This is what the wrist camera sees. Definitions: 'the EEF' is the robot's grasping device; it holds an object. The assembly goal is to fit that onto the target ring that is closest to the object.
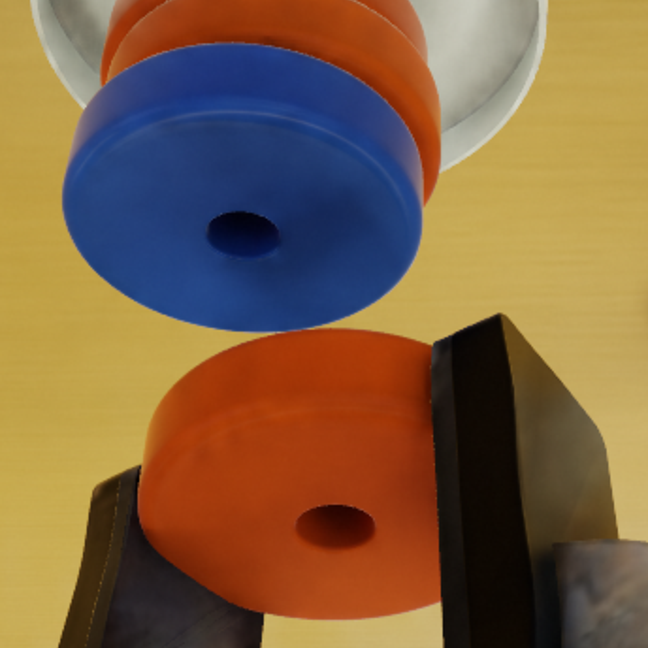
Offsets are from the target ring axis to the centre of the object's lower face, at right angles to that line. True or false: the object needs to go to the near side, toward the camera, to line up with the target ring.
True
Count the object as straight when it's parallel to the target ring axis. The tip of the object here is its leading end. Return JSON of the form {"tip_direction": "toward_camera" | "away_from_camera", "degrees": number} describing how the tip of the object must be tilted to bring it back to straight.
{"tip_direction": "toward_camera", "degrees": 7}
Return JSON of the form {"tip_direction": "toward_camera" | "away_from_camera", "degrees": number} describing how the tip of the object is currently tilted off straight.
{"tip_direction": "away_from_camera", "degrees": 7}
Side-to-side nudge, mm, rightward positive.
-11 mm
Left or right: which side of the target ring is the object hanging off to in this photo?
right
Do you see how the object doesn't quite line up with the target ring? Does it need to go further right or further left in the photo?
It needs to go further left.
